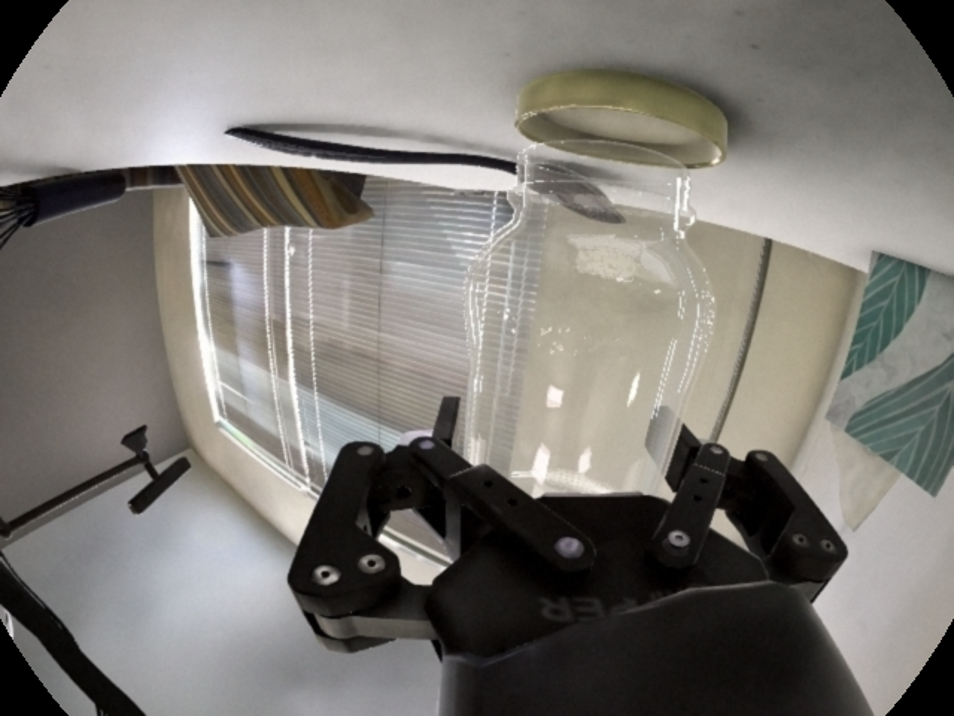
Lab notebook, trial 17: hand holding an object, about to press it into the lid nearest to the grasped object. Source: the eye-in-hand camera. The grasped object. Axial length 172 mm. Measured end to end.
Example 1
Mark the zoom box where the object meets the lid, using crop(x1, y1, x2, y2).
crop(300, 20, 850, 570)
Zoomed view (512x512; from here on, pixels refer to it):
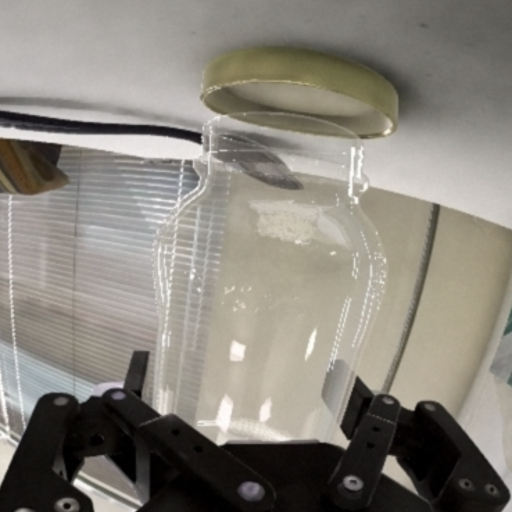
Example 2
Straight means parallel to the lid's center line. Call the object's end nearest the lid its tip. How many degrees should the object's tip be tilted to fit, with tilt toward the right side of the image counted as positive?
2°
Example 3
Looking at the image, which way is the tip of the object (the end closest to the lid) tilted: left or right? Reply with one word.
left
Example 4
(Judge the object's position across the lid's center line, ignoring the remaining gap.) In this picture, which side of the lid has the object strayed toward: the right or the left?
It has strayed toward the left.
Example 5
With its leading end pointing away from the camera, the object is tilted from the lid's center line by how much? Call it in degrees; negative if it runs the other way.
3
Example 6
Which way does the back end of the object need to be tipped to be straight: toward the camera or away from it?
The back end needs to be tipped away from the camera.
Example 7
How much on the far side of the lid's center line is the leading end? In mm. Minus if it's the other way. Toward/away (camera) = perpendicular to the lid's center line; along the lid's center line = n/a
11.1
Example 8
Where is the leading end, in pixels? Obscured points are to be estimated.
[283, 134]
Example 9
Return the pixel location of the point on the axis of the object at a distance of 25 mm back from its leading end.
[278, 200]
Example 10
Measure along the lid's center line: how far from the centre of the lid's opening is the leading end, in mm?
5.9 mm
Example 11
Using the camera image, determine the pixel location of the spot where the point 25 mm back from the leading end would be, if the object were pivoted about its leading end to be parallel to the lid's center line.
[276, 200]
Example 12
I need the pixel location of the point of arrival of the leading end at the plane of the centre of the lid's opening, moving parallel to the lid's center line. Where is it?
[285, 119]
